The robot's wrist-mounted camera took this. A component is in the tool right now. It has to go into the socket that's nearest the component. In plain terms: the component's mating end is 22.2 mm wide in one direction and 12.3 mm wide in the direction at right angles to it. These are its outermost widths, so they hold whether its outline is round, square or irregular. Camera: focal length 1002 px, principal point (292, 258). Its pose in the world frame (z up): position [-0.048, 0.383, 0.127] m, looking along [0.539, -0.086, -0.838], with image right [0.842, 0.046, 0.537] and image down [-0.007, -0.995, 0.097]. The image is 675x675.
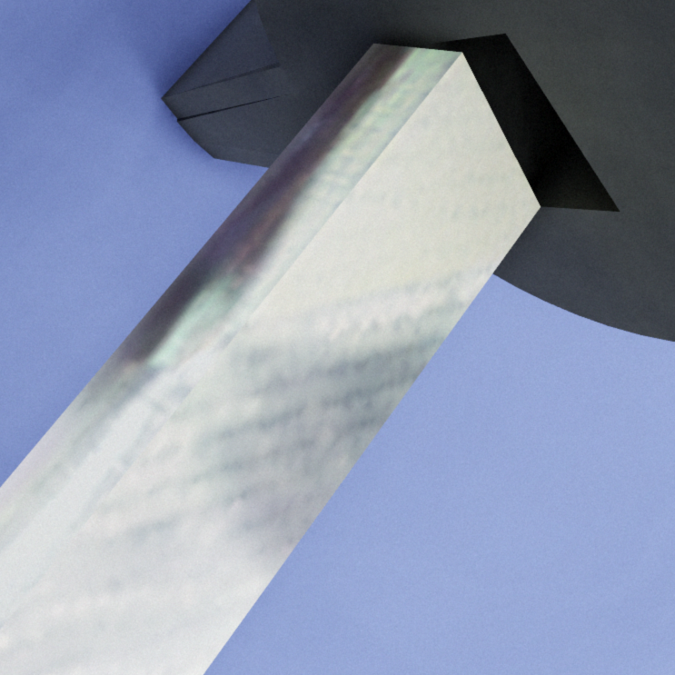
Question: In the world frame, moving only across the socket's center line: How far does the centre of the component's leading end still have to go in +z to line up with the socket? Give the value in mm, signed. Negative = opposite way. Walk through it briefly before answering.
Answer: Move right ≈ 4.6 mm, along [0.62, -0.56, 0.55]
Move away from the camera ≈ -5.6 mm, along [0.40, -0.37, -0.84]
z: 4.6 × 0.55 + -5.6 × -0.84 = 7.2 mm
So: 7.2
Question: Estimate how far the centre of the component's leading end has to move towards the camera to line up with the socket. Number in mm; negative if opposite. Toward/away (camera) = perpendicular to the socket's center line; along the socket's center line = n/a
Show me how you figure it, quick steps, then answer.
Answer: Leading end at (458, 126), socket at (514, 128)
Gap along the axis ≈ 0.4 mm
Pushed straight in, it lands at (461, 123)
Its miss has a component of 27.9 px away from the camera
Scale that way ≈ 5.01 px/mm
Offset = 27.9 / 5.01 = 5.6 mm
So: 5.6
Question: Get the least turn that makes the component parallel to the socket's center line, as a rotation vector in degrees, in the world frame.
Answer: [-1, 1, 0]
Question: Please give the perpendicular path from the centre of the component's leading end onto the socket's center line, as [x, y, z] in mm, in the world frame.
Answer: [0.6, -0.6, 7.2]
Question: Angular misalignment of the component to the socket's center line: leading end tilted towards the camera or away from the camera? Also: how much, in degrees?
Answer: Towards, 1°
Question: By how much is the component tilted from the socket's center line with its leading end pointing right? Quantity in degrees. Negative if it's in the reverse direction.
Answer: 0
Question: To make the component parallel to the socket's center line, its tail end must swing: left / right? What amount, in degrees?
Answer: 0°
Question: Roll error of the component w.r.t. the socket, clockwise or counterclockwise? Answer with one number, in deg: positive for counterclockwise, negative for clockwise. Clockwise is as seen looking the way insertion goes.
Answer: -11
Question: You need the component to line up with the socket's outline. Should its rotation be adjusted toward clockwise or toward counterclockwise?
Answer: It should be adjusted toward counterclockwise.
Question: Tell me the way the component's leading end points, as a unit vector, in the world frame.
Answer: [0.67, 0.75, 0.02]
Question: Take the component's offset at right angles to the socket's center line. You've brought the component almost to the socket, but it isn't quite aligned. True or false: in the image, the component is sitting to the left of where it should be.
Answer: True
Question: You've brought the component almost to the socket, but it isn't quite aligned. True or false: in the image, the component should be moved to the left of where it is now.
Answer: False
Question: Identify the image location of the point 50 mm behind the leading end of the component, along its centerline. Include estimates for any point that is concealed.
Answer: (149, 517)
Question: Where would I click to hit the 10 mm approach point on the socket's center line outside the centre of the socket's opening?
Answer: (459, 202)
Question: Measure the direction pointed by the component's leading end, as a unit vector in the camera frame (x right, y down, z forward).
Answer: [0.61, -0.74, 0.28]
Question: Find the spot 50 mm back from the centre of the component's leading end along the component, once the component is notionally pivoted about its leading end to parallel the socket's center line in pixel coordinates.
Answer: (152, 519)
